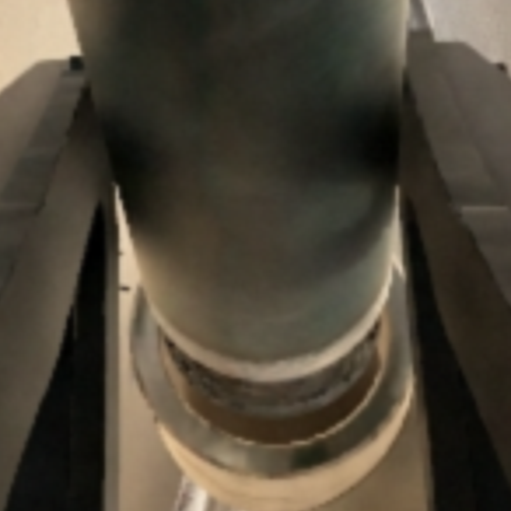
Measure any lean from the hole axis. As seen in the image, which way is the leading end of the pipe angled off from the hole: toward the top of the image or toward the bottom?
bottom

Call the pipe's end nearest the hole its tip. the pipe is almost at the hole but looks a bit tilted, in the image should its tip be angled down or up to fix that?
its tip should be angled up.

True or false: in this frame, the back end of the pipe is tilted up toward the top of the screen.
True
